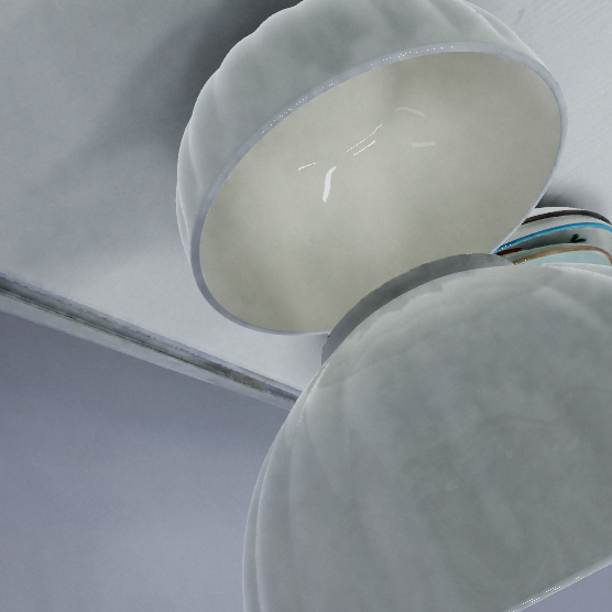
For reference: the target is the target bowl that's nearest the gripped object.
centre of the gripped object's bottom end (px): [422, 325]
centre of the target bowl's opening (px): [392, 222]
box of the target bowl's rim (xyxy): [202, 52, 562, 330]
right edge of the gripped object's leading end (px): [518, 274]
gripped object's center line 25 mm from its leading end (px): [467, 410]
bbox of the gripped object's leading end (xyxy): [320, 251, 518, 385]
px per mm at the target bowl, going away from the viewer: 1.8
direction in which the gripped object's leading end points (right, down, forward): [-0.39, -0.79, 0.48]
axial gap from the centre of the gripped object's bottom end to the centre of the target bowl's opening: 40.2 mm
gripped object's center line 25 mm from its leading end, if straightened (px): [467, 412]
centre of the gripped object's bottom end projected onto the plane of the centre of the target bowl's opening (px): [362, 209]

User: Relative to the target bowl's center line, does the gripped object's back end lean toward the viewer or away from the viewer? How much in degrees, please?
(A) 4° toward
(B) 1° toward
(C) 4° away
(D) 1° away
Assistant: A

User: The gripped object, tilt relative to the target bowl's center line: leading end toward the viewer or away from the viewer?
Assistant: away

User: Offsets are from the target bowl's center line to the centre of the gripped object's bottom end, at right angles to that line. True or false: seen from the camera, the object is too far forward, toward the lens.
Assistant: True

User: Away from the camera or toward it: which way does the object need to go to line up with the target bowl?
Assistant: away
